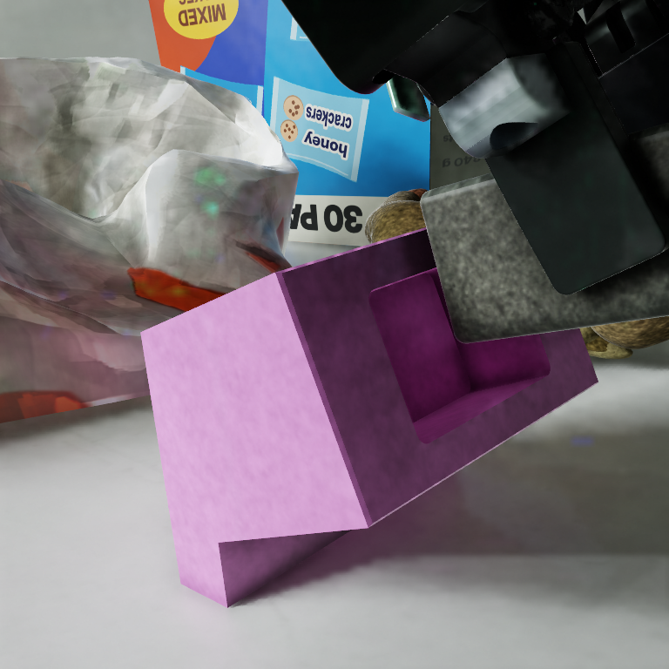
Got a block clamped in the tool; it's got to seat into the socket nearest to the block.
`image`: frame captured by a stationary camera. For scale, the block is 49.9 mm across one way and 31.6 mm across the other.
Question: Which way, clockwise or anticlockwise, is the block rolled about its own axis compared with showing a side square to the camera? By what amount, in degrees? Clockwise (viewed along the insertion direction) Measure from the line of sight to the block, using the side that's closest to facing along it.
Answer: Anticlockwise, 4.9°

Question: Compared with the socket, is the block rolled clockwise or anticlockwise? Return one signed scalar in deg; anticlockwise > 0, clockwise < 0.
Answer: +0.8

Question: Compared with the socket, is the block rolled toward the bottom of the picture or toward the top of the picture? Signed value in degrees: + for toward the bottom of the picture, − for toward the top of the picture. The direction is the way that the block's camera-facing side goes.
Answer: +0.8

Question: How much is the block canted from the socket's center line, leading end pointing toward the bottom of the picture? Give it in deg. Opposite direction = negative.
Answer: -6.8

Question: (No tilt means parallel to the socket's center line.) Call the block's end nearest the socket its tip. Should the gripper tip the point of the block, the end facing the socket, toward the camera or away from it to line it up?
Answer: Away from it

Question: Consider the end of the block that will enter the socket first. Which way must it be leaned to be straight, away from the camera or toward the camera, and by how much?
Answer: Away from the camera, 4.0°

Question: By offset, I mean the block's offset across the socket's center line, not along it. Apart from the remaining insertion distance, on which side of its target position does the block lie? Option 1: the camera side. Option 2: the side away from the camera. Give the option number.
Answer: 2
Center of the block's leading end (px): [494, 247]
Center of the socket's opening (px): [467, 336]
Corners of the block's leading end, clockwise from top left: [413, 195], [530, 164], [561, 290], [452, 346]
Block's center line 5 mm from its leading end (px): [514, 243]
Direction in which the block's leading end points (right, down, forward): [-0.73, 0.12, 0.67]
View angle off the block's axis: 58.8°
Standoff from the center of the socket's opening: 5.5 mm
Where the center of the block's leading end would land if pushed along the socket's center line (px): [475, 255]
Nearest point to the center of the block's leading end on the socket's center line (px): [487, 330]
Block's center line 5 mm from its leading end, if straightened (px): [512, 241]
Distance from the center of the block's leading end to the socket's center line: 20.1 mm
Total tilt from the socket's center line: 7.9°
